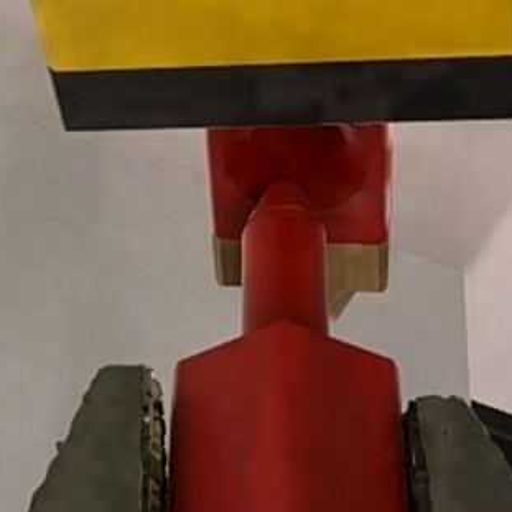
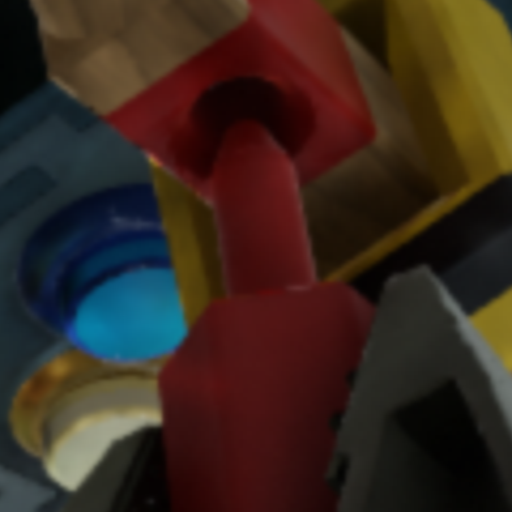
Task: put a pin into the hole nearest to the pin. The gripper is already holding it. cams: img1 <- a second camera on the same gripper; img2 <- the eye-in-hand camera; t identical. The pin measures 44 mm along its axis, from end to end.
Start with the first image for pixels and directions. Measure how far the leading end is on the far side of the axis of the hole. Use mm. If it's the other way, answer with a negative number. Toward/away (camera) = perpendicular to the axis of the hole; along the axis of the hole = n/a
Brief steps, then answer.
The first image: leading end at [283, 193], hole at [295, 160]
The second image: leading end at [244, 131], hole at [242, 129]
Let g be the gap along the axis, d the offset away from the first image's camera, and s the offset to the right in the first image
s ≈ -0.7 mm
In the first image it looks 3.0 mm out along the axis: 0.68 g + 0.73 d = 3.0
In the second image it looks 0.2 mm out along the axis: 0.73 g - 0.65 d + 0.21 s = 0.2
Solving: g = 2.3 mm, d = 2.0 mm
=> 2.0

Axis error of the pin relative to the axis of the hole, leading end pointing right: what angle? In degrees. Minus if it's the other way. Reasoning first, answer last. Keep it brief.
Leading end at [283, 193]
30 mm back along its center line: [286, 478]
If it were straight, that would be at [252, 473]
The difference has a component of 34.6 px right
At about 13.6 px/mm, that's 34.6 / 13.6 = 2.5 mm
Its tail end leans asin(2.5 / 30) = 5° that way, so its leading end points left
=> -5

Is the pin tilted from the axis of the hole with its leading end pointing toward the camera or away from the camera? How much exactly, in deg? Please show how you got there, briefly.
If it were straight, the pin would be seen about 44° from end-on
It's seen about 45° from end-on
Its tail end leans 45 - 44 = 1° away from the camera, so its leading end points toward the camera
=> toward, 1°
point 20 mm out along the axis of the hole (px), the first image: [277, 333]
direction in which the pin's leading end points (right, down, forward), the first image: [0.05, -0.68, 0.73]
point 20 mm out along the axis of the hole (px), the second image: [296, 314]
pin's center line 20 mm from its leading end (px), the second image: [278, 328]
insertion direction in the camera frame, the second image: [-0.22, -0.62, 0.75]
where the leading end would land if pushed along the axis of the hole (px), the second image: [239, 112]
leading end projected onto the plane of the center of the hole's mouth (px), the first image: [285, 175]
